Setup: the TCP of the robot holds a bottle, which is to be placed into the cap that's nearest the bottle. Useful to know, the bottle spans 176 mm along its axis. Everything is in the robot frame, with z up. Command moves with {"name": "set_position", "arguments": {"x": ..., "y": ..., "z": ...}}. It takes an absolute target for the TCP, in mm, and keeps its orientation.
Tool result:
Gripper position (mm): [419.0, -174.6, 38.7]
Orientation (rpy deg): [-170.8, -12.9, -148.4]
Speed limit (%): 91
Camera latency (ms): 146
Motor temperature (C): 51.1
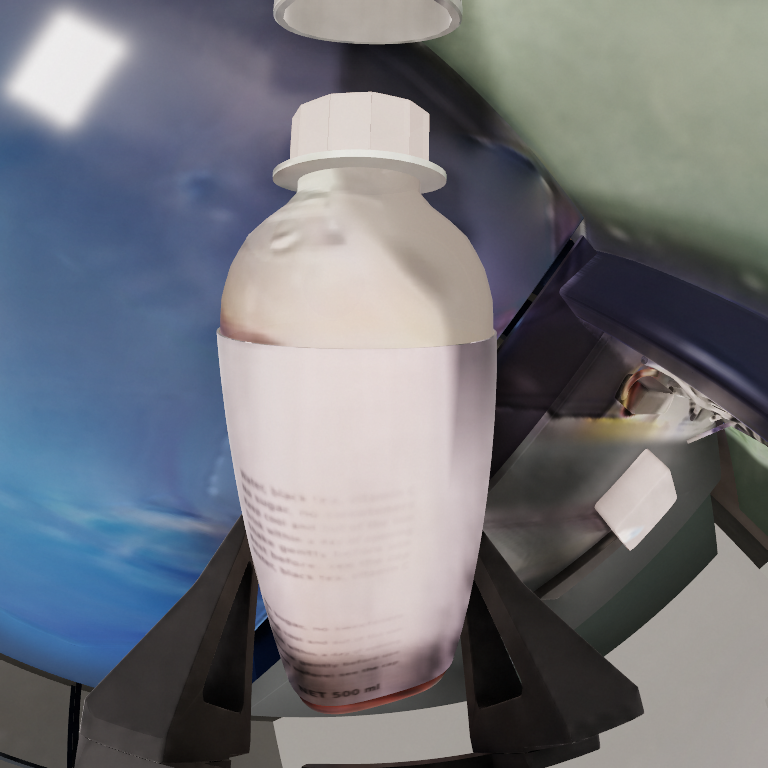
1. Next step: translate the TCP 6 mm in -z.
{"name": "set_position", "arguments": {"x": 419.0, "y": -174.6, "z": 32.7}}
